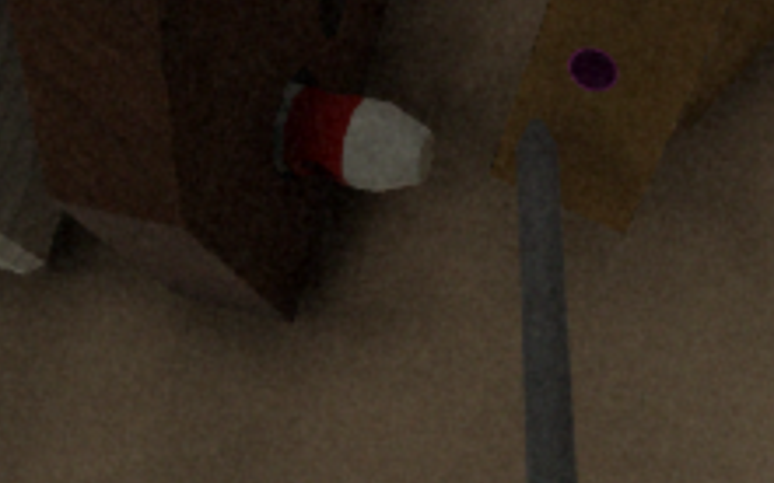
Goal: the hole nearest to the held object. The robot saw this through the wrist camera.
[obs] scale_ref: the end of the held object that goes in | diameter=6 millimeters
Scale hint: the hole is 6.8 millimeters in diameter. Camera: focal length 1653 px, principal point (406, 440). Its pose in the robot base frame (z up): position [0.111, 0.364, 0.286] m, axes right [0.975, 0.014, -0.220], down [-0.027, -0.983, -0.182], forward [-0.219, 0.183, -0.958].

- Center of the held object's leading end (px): (535, 123)
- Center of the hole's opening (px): (593, 69)
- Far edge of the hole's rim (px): (584, 86)
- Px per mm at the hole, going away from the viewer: 5.5
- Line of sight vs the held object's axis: 37°
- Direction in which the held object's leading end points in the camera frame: [0.03, -0.74, 0.67]
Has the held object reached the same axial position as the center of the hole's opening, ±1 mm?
No
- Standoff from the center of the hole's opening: 8.9 mm
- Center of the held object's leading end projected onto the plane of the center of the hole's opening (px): (554, 88)
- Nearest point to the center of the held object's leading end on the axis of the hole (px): (575, 105)
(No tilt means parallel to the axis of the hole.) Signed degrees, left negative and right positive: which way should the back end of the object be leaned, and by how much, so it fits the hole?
-18°
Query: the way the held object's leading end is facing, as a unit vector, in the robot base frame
[-0.10, 0.85, -0.51]
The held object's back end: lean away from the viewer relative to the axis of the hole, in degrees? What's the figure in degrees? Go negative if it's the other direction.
-8
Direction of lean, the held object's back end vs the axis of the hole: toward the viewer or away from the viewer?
Toward
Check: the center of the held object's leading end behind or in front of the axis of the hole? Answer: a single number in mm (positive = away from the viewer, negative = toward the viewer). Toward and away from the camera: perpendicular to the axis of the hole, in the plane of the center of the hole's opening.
+6.2
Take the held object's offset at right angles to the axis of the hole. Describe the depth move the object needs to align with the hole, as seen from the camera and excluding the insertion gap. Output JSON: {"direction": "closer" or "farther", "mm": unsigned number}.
{"direction": "closer", "mm": 6.2}
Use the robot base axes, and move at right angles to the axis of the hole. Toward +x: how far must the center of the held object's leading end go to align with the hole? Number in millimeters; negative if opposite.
+6.2
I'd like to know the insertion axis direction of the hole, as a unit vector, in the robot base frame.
[0.23, 0.82, -0.53]
